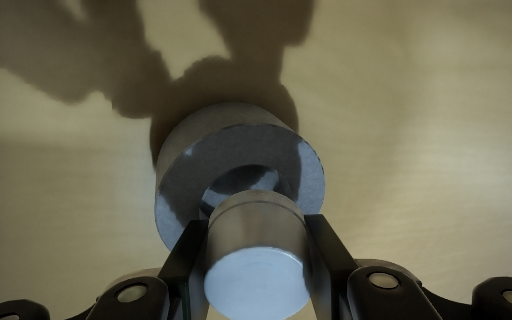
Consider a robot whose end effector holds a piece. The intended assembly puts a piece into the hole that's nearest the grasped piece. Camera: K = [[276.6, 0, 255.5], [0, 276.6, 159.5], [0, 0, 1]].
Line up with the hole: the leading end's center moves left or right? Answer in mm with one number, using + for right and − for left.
0.4
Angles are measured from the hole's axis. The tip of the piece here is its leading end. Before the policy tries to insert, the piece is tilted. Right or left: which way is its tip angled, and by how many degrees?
Right, 15 degrees
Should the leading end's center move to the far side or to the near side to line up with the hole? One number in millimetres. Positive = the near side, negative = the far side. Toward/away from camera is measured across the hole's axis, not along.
0.2
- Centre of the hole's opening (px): (247, 207)
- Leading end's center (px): (257, 230)
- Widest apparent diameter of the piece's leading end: 98 px
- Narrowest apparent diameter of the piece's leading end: 77 px
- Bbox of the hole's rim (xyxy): [199, 164, 291, 245]
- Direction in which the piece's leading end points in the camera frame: [-0.02, -0.43, 0.90]
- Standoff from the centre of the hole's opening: 13.2 mm
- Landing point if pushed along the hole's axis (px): (246, 208)
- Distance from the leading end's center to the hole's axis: 0.4 mm
